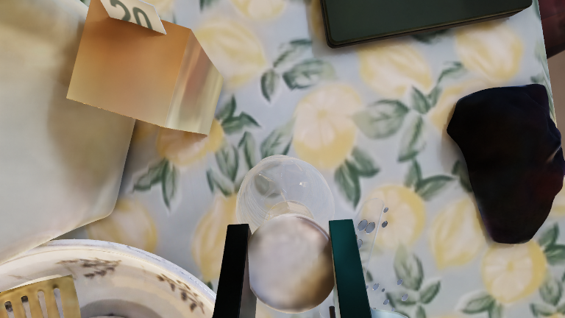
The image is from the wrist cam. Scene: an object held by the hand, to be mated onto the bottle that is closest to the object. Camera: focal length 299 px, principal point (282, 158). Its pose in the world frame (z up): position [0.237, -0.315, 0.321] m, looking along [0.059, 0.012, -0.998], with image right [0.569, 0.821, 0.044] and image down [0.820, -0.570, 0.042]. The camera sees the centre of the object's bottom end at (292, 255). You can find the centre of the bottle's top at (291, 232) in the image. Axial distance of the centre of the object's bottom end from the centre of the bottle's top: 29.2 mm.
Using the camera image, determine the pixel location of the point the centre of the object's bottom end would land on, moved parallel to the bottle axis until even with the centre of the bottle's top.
(287, 231)

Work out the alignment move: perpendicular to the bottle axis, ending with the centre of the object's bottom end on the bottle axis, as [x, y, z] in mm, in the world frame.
[1.3, 1.1, 0.0]

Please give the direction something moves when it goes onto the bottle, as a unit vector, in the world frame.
[0.00, 0.00, -1.00]

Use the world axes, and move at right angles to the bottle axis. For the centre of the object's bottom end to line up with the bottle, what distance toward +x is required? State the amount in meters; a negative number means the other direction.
0.0013

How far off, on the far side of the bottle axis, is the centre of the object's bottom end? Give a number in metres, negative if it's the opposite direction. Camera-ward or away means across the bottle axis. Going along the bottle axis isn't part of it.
-0.0008

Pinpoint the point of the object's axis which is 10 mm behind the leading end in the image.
(291, 261)

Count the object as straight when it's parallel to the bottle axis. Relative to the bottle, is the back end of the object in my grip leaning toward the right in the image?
No

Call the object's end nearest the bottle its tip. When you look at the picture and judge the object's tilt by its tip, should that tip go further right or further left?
The tip should go further left.

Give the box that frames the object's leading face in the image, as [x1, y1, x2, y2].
[251, 213, 334, 299]

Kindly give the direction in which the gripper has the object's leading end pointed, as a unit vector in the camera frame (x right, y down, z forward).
[0.09, 0.12, 0.99]

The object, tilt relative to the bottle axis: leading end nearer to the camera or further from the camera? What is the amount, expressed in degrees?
Further, 11 degrees

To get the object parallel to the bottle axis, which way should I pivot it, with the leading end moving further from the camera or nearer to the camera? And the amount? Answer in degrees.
Nearer, 11 degrees

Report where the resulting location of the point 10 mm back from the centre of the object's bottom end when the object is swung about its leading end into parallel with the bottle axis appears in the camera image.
(295, 267)

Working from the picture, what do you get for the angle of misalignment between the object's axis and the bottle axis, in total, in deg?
12 degrees
